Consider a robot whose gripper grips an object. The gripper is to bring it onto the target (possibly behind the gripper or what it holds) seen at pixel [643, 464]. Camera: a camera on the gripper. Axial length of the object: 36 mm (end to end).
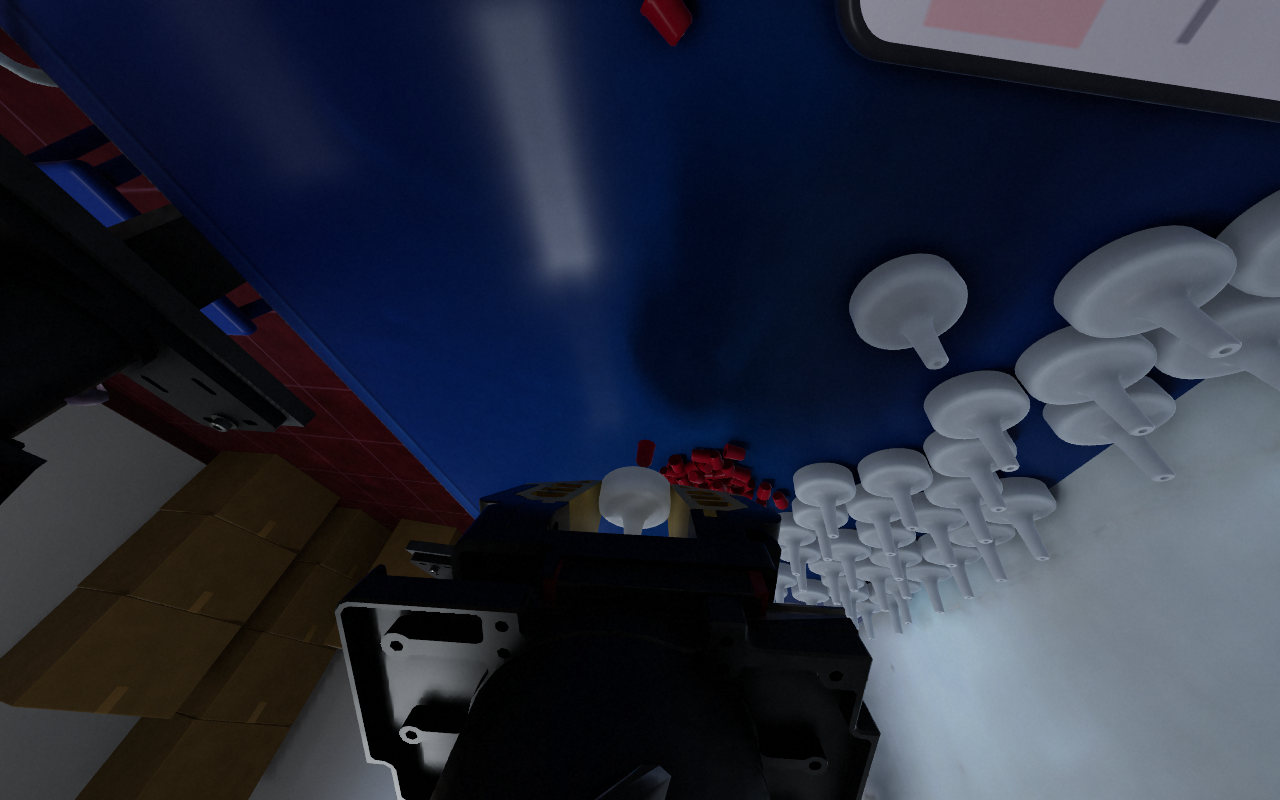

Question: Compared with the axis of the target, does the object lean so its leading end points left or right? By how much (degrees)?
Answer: left, 5°

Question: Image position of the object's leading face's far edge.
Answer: [633, 509]

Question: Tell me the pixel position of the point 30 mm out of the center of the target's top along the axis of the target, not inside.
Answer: [632, 528]

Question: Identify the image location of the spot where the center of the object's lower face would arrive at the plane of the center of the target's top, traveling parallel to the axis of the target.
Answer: [638, 474]

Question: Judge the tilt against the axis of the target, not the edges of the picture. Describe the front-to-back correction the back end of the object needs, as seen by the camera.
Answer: Leaning away from the camera

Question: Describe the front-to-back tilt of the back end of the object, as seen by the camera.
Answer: Leaning toward the camera

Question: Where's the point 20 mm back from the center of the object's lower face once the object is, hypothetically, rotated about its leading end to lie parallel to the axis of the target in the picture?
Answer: [628, 531]

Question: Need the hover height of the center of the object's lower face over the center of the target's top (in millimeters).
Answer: 8 mm

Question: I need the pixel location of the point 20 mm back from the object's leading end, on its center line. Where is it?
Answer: [632, 529]

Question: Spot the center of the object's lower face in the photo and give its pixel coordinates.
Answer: [636, 489]

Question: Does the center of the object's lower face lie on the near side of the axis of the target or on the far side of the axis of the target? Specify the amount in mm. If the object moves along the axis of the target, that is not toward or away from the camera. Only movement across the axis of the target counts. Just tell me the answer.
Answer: far side, 10 mm

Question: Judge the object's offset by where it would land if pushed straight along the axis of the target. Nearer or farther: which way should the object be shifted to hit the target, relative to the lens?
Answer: Nearer
